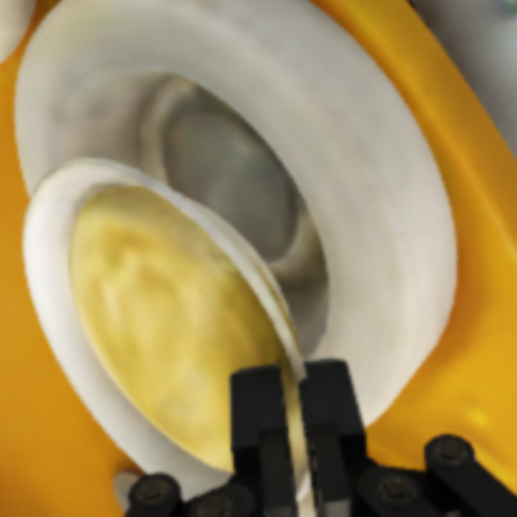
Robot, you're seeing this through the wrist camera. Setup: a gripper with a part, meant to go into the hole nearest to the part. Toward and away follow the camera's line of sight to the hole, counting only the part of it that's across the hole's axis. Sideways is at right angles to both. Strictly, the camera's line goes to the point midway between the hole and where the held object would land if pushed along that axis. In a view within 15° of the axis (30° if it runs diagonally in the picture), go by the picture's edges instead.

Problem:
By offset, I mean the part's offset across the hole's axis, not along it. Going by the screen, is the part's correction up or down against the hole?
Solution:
The correction is up on the screen.
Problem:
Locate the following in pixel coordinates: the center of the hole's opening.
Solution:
(184, 226)
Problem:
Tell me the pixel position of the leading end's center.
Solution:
(203, 299)
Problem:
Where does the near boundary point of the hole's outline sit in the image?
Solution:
(271, 149)
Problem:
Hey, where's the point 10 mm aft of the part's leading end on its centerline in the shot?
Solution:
(168, 328)
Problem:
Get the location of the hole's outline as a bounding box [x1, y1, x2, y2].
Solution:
[66, 66, 329, 380]
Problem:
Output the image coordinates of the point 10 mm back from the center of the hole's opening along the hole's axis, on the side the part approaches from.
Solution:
(150, 252)
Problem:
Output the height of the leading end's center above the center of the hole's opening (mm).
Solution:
5.0
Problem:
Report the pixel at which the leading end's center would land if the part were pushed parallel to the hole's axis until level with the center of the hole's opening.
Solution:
(219, 286)
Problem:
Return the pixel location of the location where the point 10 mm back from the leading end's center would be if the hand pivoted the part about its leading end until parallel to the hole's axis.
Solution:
(169, 329)
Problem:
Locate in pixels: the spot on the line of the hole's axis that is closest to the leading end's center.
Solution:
(167, 239)
